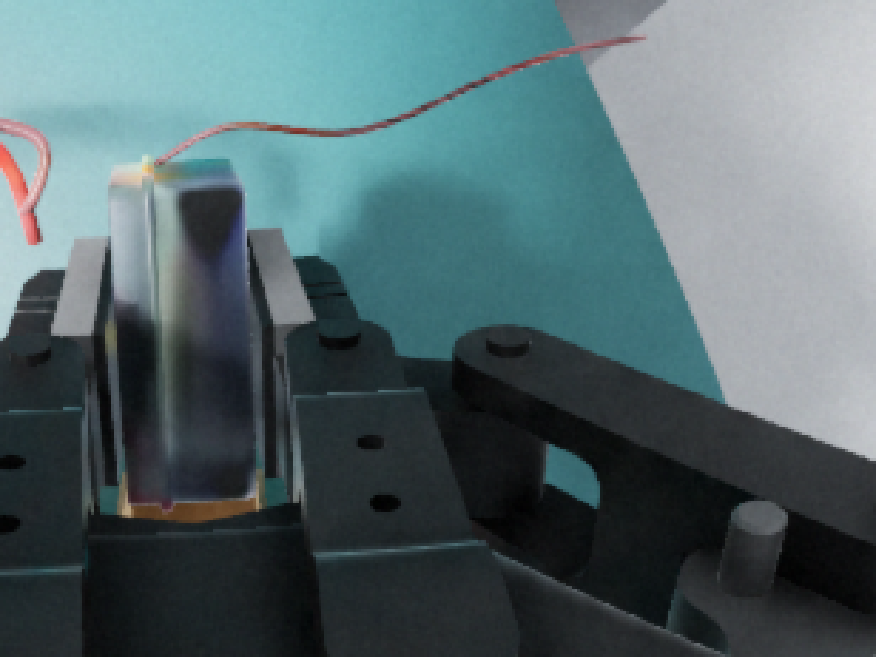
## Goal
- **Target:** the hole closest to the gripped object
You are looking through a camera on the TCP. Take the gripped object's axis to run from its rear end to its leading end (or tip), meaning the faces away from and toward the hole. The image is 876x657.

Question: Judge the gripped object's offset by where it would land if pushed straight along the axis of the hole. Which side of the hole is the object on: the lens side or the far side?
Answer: the lens side
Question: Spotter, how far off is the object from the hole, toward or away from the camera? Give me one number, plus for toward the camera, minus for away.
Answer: +5 mm
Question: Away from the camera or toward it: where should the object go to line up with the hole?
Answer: Away from it
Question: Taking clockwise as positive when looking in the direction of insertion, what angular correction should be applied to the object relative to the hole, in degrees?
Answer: 3°
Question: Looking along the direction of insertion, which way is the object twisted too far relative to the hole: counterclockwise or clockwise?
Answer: counterclockwise
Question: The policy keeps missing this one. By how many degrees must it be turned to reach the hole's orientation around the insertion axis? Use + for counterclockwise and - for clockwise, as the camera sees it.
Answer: -3°
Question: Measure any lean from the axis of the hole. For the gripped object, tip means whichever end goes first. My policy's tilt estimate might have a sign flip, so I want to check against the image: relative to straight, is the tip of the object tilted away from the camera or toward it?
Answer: The tip is tilted toward the camera.
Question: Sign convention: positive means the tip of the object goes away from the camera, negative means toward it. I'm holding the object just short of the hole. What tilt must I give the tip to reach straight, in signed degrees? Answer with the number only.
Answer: 2
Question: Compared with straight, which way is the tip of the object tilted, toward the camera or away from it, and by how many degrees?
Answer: Toward the camera, 2°
